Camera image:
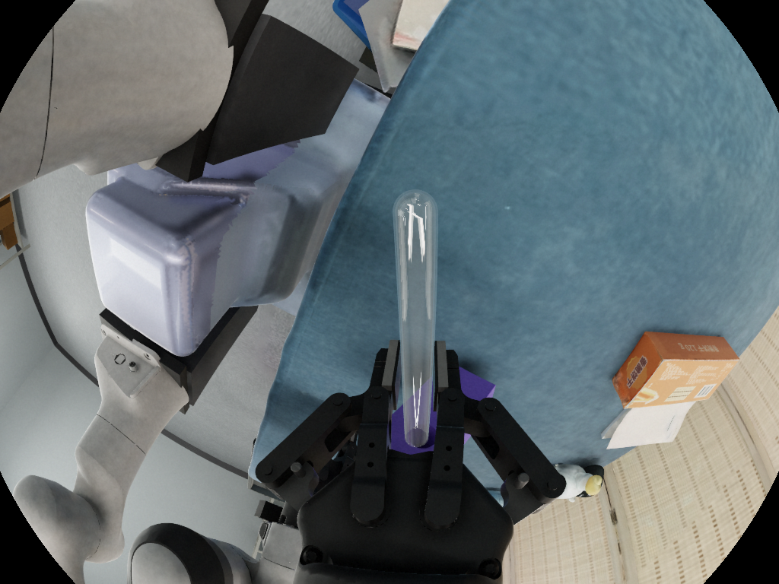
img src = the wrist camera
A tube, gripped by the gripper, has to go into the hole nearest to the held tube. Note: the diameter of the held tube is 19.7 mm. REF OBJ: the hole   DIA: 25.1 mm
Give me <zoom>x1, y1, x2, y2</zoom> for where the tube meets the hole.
<zoom>380, 380, 480, 480</zoom>
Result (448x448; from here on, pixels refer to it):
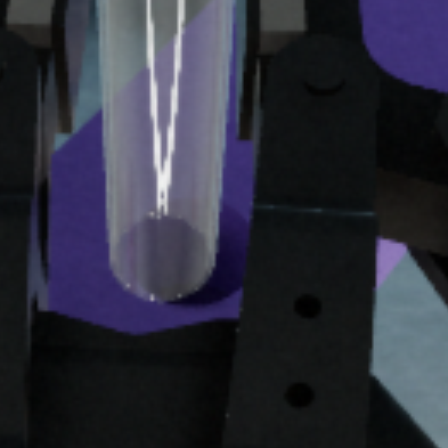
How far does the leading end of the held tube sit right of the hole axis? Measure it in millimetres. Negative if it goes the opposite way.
-5.7
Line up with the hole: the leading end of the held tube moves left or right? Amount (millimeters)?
5.7 mm right
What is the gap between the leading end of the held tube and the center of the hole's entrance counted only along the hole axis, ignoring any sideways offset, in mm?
6.3
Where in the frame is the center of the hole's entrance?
(192, 250)
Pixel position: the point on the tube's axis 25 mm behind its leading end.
(163, 189)
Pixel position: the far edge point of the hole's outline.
(192, 196)
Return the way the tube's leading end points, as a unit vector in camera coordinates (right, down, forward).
[0.06, 0.84, 0.54]
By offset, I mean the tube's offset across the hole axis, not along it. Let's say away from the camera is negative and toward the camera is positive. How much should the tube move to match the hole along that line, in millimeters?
-5.0 mm
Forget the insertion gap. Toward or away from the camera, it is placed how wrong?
Too much toward the camera
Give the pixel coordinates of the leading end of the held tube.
(162, 257)
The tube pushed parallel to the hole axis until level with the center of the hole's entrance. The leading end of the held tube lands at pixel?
(162, 272)
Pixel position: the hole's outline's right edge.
(257, 249)
